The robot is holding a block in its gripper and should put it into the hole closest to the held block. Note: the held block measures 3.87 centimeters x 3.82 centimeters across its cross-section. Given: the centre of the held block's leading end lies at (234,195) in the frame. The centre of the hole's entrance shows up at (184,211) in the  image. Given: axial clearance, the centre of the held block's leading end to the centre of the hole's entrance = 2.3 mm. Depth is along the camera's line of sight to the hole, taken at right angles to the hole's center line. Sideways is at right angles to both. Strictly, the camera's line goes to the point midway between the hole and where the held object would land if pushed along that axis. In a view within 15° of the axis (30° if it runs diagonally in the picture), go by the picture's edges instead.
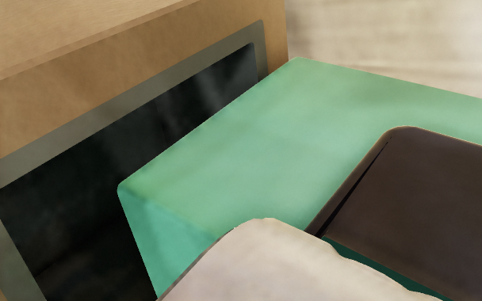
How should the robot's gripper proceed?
Move the block 6 mm toward the bottom of the picture and 7 mm nearer to the camera. Then push it straight in.

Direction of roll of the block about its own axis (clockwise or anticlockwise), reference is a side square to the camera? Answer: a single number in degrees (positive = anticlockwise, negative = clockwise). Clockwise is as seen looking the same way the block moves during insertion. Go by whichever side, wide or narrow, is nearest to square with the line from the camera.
-35

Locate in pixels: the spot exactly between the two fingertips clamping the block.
(465,220)

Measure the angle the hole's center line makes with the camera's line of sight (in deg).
52

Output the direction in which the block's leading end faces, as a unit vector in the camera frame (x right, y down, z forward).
[-0.83, -0.26, 0.50]

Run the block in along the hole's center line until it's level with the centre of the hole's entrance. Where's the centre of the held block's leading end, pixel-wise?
(224,190)
